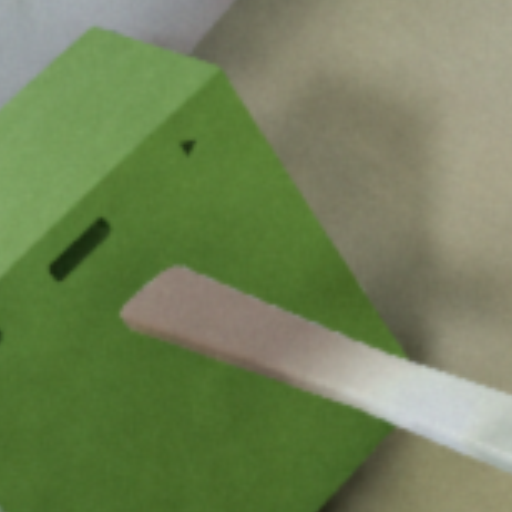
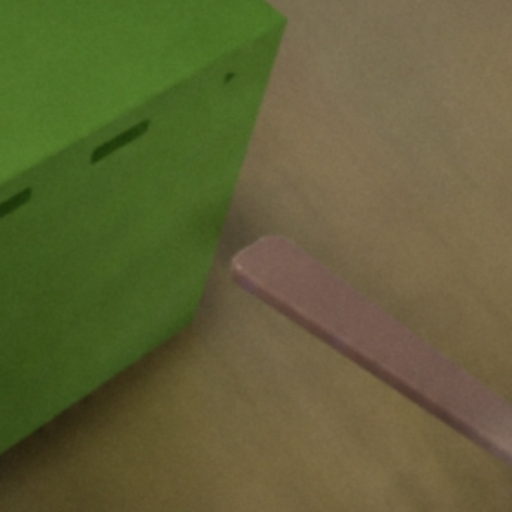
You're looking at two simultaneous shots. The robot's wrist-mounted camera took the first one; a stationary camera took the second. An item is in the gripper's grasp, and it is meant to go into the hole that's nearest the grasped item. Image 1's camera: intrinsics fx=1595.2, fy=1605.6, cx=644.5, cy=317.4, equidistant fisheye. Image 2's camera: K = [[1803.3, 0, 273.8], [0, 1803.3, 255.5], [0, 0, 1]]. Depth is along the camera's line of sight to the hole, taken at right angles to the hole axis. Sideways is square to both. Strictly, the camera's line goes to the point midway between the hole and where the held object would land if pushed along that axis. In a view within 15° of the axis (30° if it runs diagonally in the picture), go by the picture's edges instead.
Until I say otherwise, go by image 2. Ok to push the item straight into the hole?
Not yet. Swing the item's tail end 6° toward the bottom of the picture and 4° further from the camera, pivoting on its leading end. Turn it 5° anticlockwise, as seen from its tail end. Move the item 3 mm further from the camera. Then guide it straight in.
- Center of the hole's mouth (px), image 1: (80, 249)
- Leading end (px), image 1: (147, 294)
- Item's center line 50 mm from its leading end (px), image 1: (330, 364)
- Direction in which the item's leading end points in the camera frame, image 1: [-0.68, -0.18, 0.71]
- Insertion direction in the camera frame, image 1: [-0.71, -0.28, 0.64]
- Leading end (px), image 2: (248, 250)
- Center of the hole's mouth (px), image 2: (120, 141)
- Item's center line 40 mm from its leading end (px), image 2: (463, 403)
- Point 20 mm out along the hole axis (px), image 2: (210, 221)
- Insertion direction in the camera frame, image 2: [-0.71, -0.63, 0.32]
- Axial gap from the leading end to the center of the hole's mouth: 29 mm
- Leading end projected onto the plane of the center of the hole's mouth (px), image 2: (115, 133)
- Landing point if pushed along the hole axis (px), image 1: (62, 244)
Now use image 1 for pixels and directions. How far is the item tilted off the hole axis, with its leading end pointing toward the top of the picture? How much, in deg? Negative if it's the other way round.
-4
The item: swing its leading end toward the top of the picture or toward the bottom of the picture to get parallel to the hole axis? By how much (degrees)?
Up, 4°
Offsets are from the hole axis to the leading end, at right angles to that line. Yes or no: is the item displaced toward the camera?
Yes
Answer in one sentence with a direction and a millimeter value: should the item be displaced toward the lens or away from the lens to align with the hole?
It should be displaced 3 mm away from the lens.
